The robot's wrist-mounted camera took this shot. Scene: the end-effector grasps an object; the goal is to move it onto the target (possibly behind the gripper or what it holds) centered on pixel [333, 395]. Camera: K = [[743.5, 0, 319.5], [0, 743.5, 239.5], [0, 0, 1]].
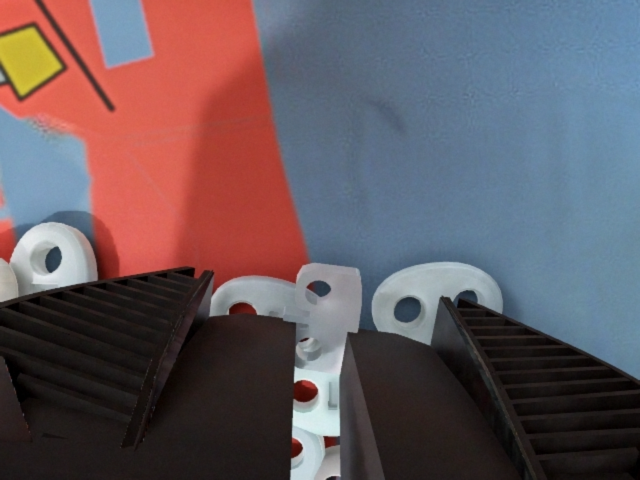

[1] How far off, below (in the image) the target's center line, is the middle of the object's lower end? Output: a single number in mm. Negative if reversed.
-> -15
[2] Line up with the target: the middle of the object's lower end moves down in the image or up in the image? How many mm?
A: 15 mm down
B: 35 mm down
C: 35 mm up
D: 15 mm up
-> A
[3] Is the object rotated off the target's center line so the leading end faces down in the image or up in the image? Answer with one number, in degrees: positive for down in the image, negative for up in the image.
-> -14.9
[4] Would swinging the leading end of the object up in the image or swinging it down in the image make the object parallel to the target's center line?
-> down
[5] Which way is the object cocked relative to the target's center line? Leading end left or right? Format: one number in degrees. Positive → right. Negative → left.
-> 1.6
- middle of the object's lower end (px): (320, 314)
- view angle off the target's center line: 17.0°
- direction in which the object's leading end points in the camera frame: [0.01, -0.34, 0.94]
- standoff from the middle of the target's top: 5 mm
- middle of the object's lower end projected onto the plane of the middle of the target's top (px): (320, 309)
